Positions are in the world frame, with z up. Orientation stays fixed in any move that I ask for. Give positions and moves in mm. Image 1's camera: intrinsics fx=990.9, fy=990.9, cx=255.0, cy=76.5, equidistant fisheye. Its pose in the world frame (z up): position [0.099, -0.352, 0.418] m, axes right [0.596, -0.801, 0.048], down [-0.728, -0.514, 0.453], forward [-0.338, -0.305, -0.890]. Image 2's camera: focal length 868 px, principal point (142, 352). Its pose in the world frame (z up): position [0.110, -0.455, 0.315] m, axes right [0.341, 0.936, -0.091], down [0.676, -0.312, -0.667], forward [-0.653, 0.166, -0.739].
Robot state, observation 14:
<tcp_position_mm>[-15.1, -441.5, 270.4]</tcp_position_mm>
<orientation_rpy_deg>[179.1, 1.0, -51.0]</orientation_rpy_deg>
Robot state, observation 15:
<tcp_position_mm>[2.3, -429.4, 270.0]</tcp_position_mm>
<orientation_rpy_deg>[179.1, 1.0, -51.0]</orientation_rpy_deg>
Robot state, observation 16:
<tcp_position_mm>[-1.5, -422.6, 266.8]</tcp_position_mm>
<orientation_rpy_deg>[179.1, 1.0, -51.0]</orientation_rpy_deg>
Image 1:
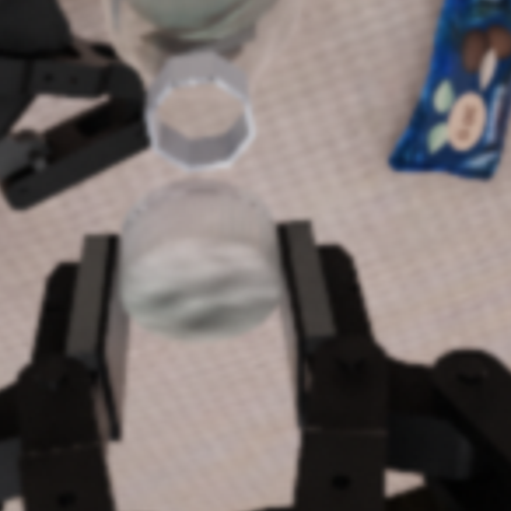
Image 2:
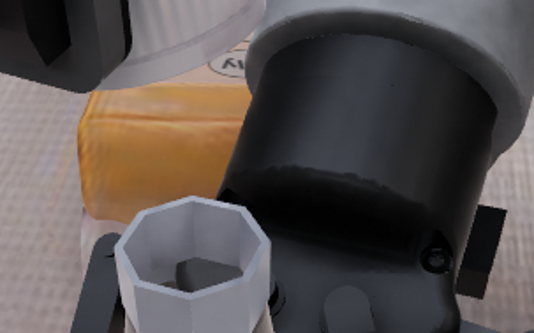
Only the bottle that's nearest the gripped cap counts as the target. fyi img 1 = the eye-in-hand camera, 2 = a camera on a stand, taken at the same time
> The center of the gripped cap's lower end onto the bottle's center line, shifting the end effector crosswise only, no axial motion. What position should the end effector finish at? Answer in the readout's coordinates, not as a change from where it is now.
[2.1, -420.4, 266.8]
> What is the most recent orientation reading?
[179.1, 1.0, -51.0]
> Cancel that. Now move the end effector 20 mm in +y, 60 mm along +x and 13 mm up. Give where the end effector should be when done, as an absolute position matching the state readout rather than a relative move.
[58.5, -402.6, 279.8]
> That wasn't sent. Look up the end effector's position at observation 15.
[2.3, -429.4, 270.0]
